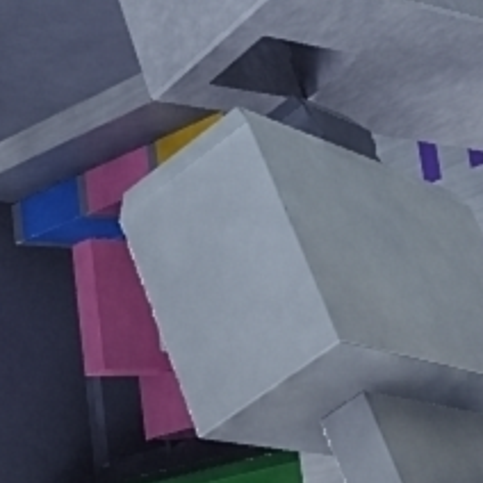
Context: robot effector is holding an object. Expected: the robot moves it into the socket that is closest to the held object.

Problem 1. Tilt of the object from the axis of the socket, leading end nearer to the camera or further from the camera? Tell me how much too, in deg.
Further, 3 deg

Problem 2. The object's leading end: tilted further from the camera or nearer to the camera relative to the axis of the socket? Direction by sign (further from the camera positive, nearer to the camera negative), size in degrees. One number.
3

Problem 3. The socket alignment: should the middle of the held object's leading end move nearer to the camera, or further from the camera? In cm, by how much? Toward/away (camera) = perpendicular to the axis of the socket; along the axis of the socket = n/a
Nearer, 0.6 cm

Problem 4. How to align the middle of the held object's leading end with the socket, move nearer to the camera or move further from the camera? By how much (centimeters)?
Nearer, 0.6 cm

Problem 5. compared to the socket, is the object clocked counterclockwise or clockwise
clockwise

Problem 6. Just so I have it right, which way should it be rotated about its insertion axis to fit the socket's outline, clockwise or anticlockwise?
Anticlockwise

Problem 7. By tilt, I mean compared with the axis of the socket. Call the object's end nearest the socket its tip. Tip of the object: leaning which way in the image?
Left

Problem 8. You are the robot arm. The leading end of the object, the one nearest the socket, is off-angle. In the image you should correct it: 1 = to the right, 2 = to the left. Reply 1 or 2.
1

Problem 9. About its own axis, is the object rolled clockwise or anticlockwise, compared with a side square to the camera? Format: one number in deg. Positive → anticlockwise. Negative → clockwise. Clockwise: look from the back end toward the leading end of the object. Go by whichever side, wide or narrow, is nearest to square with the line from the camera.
25

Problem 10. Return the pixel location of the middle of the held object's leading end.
(303, 116)

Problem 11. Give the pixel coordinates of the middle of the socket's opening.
(285, 69)

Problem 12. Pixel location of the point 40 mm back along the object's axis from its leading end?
(435, 413)

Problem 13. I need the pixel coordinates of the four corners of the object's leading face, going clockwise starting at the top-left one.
(252, 119), (293, 87), (353, 113), (313, 143)

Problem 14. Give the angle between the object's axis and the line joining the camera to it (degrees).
60 deg

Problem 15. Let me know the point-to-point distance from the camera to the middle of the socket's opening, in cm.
20.2 cm

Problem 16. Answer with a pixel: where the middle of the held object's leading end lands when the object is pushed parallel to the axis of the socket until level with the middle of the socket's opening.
(294, 90)
